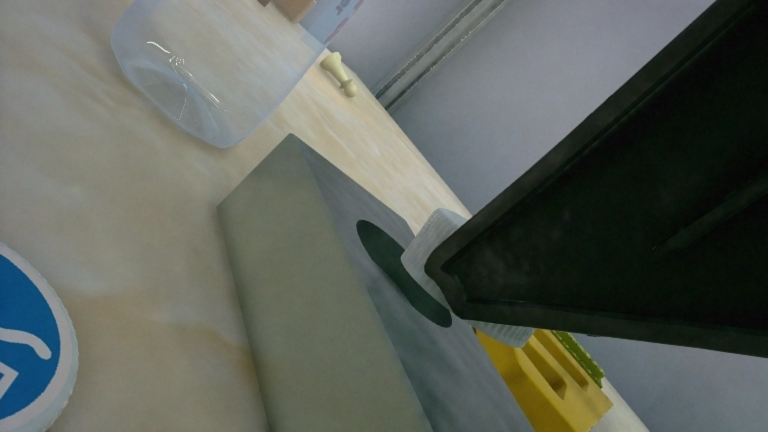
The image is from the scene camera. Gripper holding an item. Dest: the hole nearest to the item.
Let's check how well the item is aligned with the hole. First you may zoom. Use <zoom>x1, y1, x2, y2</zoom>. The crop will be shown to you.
<zoom>250, 42, 640, 432</zoom>
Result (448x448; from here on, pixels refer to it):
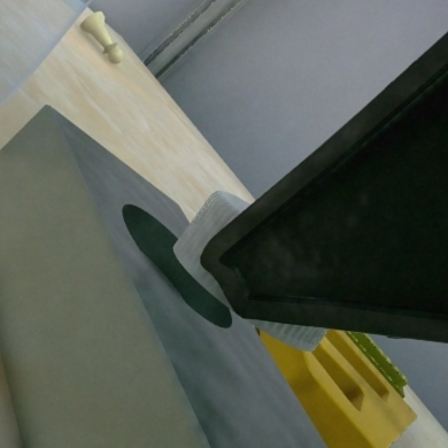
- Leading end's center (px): (243, 294)
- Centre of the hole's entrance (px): (178, 264)
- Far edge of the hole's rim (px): (193, 255)
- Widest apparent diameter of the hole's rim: 161 px
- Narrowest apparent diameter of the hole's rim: 39 px
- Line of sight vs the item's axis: 78°
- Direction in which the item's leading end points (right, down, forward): [-0.55, 0.82, 0.17]
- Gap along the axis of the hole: 7 mm
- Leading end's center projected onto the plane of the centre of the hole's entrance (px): (213, 320)
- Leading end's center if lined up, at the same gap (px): (206, 239)

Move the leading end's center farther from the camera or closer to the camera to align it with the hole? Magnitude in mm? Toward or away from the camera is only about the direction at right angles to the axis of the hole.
Farther, 8 mm

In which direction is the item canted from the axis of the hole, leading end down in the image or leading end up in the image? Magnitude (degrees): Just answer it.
Down, 13°

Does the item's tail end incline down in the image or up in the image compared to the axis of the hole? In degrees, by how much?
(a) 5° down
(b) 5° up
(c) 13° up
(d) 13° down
c
